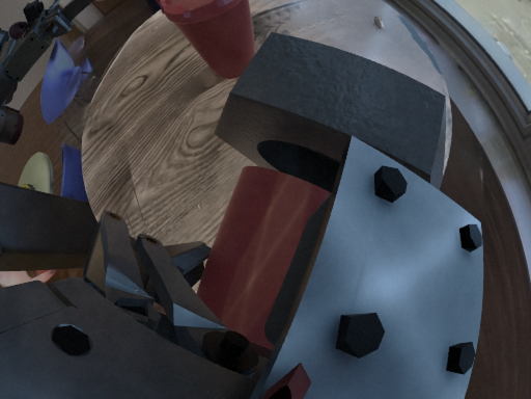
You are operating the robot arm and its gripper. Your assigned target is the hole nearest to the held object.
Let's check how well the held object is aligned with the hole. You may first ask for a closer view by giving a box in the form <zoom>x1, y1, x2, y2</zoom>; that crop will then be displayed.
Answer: <zoom>160, 10, 490, 340</zoom>
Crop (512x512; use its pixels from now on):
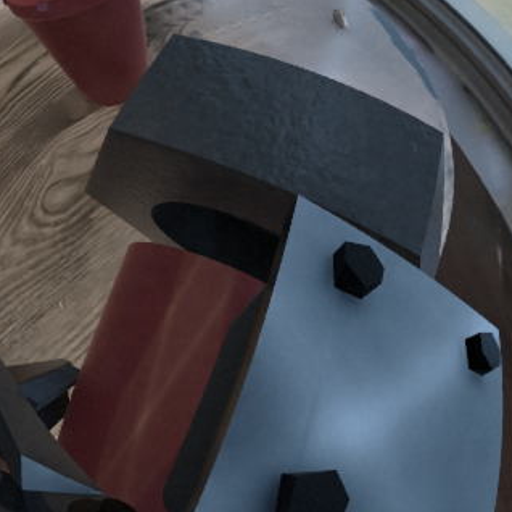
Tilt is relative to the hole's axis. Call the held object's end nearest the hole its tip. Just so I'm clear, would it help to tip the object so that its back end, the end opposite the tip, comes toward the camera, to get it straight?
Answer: No
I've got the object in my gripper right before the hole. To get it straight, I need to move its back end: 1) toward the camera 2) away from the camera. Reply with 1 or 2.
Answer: 2
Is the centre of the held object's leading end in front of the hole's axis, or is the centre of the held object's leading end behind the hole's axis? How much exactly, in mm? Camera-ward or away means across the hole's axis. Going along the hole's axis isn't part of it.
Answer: Unclear from this view: somewhere between 12.0 mm in front and 0.0 mm. I'd look again from closer, or from another side.
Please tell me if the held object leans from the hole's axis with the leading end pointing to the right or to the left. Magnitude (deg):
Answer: 1° left
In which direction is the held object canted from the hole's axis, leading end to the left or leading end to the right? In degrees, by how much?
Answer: 1° left
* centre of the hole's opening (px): [246, 260]
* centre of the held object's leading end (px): [228, 298]
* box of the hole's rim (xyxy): [150, 202, 347, 307]
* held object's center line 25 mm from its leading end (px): [200, 359]
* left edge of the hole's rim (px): [152, 218]
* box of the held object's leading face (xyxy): [128, 241, 333, 343]
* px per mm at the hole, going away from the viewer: 0.6
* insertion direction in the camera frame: [0.44, -0.89, 0.07]
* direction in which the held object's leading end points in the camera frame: [0.43, -0.89, 0.13]
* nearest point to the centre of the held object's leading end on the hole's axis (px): [228, 300]
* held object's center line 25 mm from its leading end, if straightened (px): [199, 358]
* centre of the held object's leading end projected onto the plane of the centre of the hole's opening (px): [247, 256]
